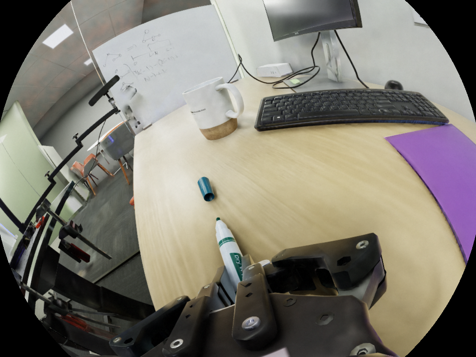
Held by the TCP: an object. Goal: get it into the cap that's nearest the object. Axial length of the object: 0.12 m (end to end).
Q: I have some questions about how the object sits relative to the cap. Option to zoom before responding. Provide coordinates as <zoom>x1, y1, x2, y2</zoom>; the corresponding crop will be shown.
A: <zoom>170, 150, 270, 250</zoom>
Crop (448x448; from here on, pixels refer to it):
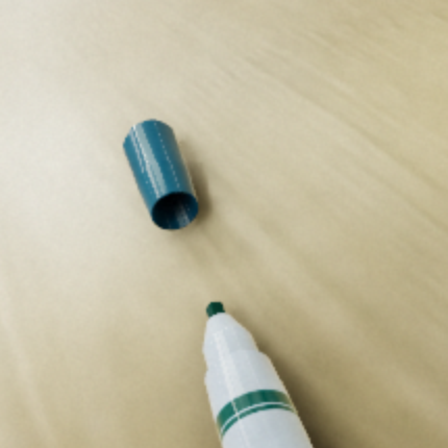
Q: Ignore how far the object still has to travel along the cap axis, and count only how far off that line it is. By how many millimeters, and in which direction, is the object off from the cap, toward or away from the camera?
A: 4 mm away from the camera
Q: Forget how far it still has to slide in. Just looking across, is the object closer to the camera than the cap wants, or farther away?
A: farther away
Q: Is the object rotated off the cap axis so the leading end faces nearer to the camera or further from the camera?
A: Further
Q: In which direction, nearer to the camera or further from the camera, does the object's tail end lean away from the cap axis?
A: Nearer
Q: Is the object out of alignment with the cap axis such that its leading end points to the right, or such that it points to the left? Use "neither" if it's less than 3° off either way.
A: neither
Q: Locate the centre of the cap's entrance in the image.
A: (174, 211)
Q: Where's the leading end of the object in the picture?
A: (211, 304)
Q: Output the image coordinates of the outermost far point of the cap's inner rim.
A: (181, 227)
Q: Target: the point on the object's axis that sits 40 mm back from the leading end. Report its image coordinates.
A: (257, 428)
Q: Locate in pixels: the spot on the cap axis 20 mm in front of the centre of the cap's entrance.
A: (192, 257)
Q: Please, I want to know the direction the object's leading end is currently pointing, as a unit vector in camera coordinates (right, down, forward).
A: [-0.33, -0.49, 0.81]
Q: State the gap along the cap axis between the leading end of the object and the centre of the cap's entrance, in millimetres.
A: 34 mm
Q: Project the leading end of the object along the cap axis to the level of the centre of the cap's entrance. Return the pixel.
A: (178, 221)
